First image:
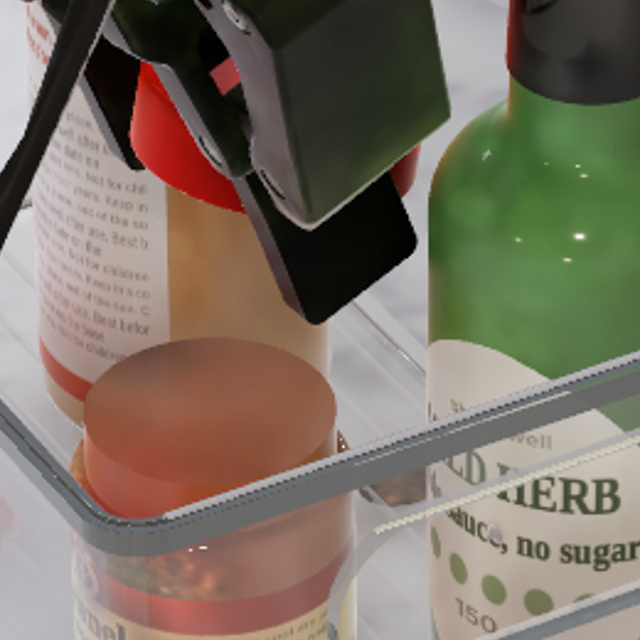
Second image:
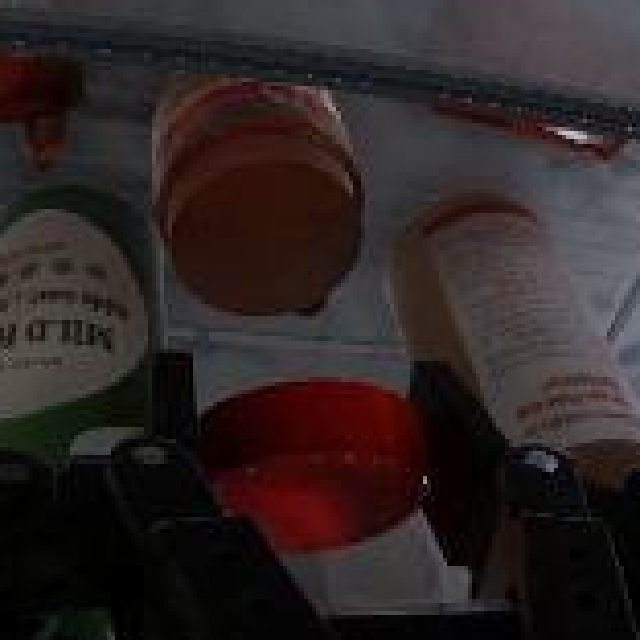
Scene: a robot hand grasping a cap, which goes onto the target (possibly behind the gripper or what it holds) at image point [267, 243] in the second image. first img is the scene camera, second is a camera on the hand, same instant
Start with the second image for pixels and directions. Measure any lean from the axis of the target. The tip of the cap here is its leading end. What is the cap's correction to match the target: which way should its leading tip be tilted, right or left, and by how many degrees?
Left, 3 degrees

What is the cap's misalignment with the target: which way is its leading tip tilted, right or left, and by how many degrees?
Right, 3 degrees

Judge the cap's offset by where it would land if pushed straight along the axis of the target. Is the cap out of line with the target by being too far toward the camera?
No

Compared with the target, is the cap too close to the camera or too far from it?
Too far

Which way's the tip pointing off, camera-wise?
Toward the camera.

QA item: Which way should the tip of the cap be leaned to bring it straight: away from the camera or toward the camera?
The tip should be leaned 11° away from the camera.

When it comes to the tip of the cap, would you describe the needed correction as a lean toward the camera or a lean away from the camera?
Away
